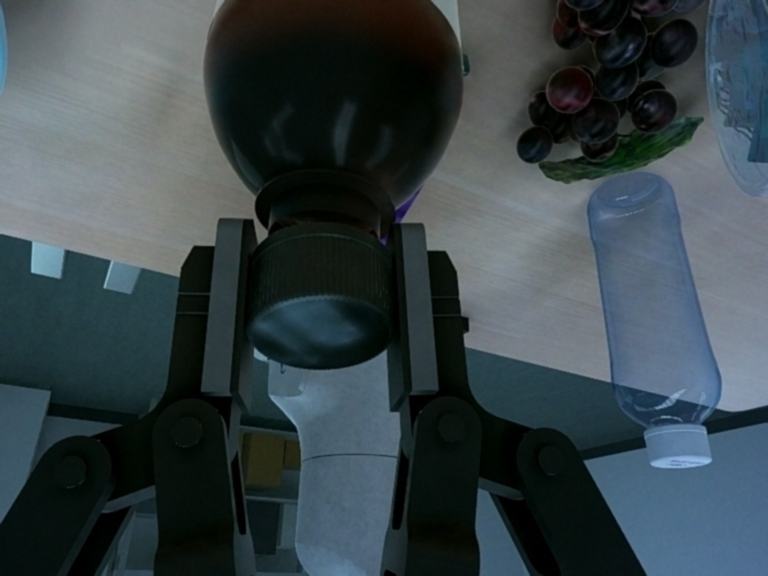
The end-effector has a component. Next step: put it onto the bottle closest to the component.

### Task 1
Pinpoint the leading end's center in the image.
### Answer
(322, 268)

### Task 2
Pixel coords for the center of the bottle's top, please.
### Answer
(326, 216)

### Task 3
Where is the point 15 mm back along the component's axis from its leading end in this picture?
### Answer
(322, 327)

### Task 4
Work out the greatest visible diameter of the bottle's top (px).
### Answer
142 px

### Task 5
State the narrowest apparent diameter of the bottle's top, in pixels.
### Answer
78 px

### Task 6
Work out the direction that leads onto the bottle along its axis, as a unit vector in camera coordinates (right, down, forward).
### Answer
[0.02, -0.89, 0.45]

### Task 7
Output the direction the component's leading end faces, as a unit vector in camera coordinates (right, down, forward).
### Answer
[-0.06, -0.82, 0.58]

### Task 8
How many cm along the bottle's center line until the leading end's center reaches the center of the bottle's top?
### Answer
1.35 cm

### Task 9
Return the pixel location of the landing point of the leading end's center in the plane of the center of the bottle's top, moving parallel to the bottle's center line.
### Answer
(326, 216)

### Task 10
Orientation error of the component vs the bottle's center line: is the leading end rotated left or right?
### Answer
Left

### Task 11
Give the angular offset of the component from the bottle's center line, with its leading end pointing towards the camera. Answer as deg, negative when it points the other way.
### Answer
-9

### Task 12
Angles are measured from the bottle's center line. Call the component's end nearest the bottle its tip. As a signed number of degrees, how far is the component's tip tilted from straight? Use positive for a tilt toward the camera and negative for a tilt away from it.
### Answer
-9°
